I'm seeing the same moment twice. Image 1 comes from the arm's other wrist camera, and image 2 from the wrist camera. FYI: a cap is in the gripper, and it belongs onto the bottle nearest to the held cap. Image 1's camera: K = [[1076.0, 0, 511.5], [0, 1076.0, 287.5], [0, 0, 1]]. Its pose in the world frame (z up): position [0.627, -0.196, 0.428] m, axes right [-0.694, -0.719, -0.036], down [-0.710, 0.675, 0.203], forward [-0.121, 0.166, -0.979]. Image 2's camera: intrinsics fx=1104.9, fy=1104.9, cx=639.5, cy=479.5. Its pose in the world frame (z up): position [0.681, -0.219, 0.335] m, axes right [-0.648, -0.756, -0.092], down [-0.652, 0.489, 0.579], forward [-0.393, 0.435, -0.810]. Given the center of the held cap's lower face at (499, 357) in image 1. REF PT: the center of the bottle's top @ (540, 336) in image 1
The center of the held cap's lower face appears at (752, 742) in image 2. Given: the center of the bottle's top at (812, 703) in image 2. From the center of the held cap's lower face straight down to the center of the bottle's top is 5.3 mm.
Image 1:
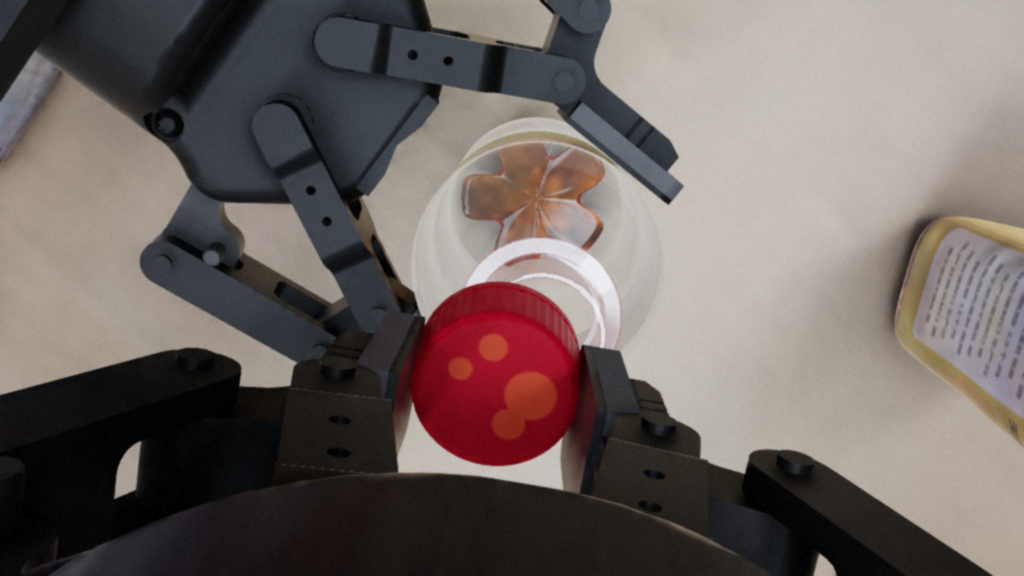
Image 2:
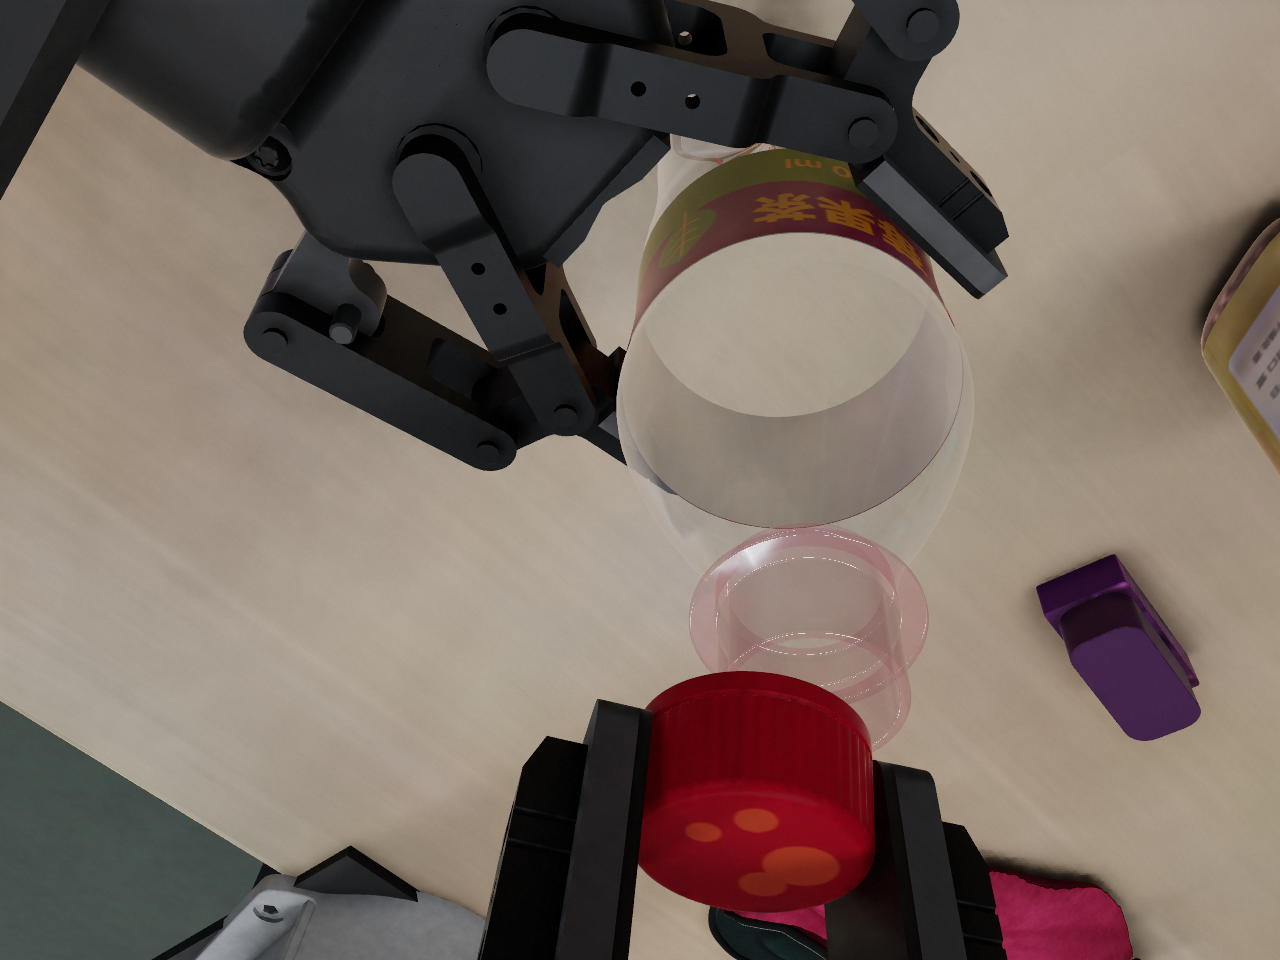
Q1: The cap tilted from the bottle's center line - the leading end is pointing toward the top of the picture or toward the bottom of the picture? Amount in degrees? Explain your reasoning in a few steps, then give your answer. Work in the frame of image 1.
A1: Leading end at (499, 357)
10 mm back along its center line: (495, 379)
If it were straight, that would be at (496, 372)
The difference has a component of 6.8 px toward the bottom of the picture
At about 5.57 px/mm, that's 6.8 / 5.57 = 1.2 mm
Its back end leans asin(1.2 / 10) = 7° that way, so its leading end points toward the top of the picture
Answer: 7 degrees up
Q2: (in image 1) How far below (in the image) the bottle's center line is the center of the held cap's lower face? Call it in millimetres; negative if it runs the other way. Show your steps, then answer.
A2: Leading end at (499, 357), bottle at (540, 336)
Gap along the axis ≈ 5.3 mm
Pushed straight on, it lands at (500, 349)
Its miss has a component of 13.6 px toward the bottom of the picture
Scale that way ≈ 5.2 px/mm
Offset = 13.6 / 5.2 = 2.6 mm
Answer: 2.6
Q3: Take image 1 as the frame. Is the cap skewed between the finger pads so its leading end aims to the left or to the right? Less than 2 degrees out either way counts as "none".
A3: none
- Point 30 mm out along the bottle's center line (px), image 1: (538, 383)
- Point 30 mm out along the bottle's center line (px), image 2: (822, 913)
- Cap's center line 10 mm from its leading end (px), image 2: (749, 813)
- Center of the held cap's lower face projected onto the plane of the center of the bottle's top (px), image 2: (752, 711)
